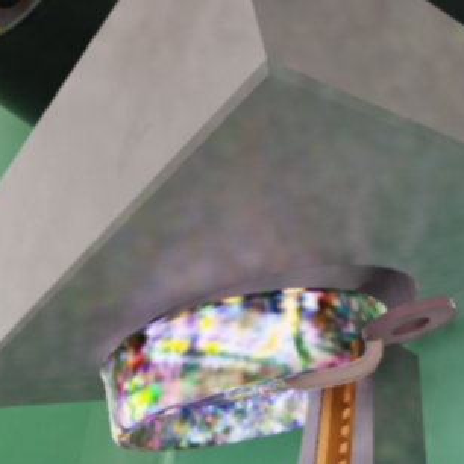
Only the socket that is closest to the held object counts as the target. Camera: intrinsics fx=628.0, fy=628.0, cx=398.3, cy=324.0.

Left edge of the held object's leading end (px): (109, 371)
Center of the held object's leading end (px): (252, 340)
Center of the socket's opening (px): (282, 327)
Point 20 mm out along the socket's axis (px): (299, 398)
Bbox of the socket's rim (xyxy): [130, 265, 418, 373]
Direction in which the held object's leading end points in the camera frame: [-0.26, -0.92, 0.27]
